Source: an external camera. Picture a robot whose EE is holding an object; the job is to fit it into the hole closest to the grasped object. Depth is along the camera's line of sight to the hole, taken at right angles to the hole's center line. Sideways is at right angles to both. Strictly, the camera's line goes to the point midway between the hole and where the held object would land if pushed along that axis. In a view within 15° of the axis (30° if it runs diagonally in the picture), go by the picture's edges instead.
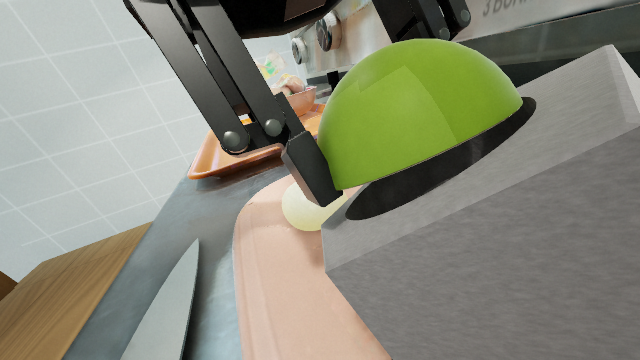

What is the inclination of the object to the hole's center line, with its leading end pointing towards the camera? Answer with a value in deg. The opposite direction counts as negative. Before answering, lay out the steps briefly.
If it were straight, the object would be seen about 83° from end-on
It's seen about 82° from end-on
Its back end leans 83 - 82 = 1° closer to the camera, so its leading end points farther from the camera
Answer: -1
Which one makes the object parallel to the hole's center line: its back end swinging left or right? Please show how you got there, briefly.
Leading end at (403, 150)
20 mm back along its center line: (375, 92)
If it were straight, that would be at (364, 100)
The difference has a component of 13.7 px right
At about 3.54 px/mm, that's 13.7 / 3.54 = 3.9 mm
Its back end leans asin(3.9 / 20) = 11° that way, so its leading end points left
Answer: left
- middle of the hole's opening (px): (417, 164)
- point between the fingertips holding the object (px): (388, 147)
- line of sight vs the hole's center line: 78°
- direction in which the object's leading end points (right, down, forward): [0.47, 0.88, 0.08]
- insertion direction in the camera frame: [0.61, 0.79, -0.01]
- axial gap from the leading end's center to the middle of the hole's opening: 5.9 mm
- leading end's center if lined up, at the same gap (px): (405, 149)
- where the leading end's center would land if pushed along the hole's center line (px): (415, 165)
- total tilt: 11°
